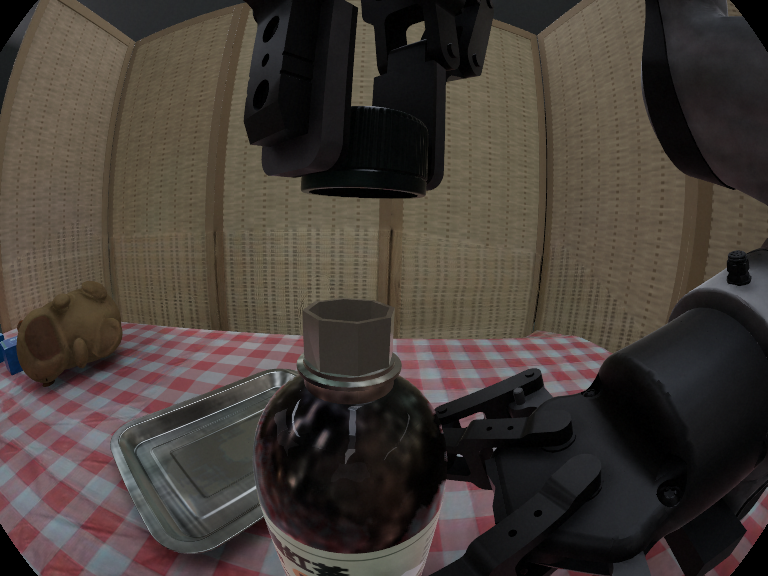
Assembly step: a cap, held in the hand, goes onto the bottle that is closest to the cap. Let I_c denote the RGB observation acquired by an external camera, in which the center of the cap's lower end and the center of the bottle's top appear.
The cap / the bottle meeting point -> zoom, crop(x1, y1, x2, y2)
crop(200, 60, 520, 380)
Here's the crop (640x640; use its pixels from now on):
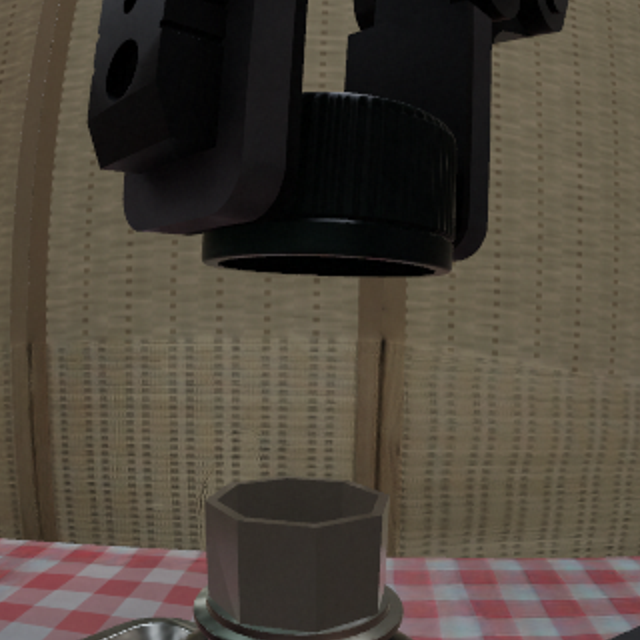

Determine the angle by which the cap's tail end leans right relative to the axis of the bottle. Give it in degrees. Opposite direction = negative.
1

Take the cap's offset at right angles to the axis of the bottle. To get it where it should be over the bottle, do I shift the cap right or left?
left

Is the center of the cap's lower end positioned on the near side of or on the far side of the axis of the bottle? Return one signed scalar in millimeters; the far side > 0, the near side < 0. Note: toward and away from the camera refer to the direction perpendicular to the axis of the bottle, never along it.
-3.4

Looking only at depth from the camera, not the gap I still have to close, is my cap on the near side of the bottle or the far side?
It's on the near side.

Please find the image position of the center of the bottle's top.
(298, 497)

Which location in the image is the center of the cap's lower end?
(326, 267)

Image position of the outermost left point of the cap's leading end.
(203, 264)

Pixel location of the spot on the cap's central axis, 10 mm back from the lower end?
(330, 186)

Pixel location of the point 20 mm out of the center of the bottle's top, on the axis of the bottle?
(301, 342)

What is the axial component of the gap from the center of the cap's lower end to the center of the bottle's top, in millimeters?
29.2

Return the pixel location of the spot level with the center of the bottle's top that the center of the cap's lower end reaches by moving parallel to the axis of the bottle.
(319, 505)
